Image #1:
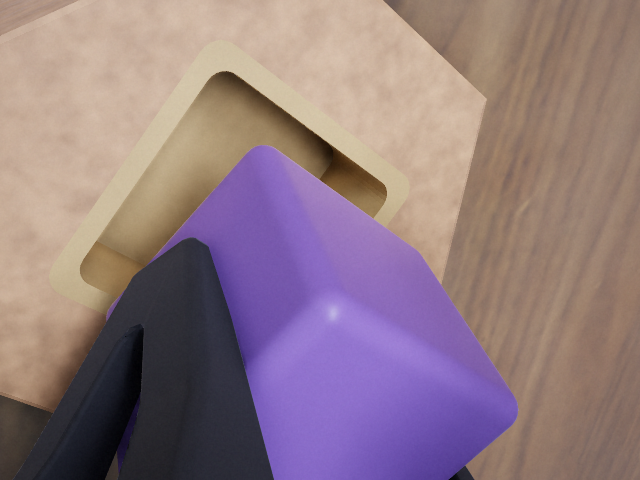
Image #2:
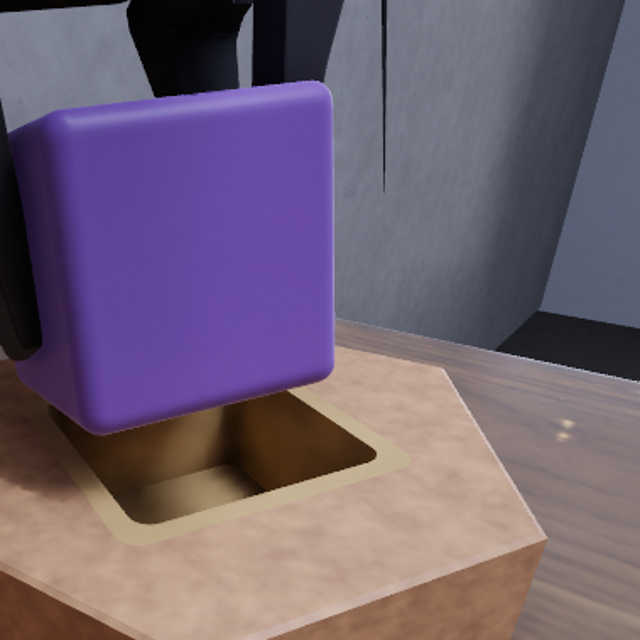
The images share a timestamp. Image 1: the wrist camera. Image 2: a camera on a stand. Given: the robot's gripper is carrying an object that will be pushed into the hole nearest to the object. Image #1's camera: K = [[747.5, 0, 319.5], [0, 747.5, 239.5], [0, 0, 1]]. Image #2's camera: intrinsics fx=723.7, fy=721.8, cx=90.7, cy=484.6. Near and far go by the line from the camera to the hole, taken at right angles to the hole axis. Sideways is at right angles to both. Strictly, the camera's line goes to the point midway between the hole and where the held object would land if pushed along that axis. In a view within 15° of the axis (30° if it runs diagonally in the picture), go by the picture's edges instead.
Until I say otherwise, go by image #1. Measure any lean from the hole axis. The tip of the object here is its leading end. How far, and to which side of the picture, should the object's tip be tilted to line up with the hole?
11° to the left
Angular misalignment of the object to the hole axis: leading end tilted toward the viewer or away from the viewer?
toward
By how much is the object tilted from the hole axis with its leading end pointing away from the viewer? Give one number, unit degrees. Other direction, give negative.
-4
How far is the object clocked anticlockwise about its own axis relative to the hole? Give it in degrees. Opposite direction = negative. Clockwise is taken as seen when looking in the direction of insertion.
-1
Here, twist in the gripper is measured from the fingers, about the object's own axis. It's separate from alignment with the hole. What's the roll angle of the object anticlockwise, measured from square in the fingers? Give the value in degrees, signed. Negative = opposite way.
1
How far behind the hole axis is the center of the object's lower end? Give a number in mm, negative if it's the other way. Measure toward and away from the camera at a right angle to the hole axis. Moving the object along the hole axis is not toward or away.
6
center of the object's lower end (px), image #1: [267, 278]
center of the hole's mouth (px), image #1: [244, 230]
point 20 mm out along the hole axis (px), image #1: [284, 279]
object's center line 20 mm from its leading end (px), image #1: [296, 356]
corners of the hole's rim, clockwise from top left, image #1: [220, 62], [393, 191], [263, 366], [71, 276]
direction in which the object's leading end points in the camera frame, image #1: [-0.27, -0.56, 0.78]
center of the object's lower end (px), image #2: [162, 384]
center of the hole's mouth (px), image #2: [198, 428]
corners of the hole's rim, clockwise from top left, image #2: [41, 405], [240, 359], [386, 457], [138, 529]
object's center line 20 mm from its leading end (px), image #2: [150, 263]
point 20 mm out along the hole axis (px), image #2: [202, 319]
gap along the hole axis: 8 mm
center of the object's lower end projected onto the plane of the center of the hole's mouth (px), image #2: [162, 425]
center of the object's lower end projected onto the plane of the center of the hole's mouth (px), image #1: [252, 259]
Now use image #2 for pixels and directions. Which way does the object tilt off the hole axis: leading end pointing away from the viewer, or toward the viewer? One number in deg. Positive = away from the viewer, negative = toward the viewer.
-10
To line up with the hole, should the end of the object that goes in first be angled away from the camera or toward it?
away
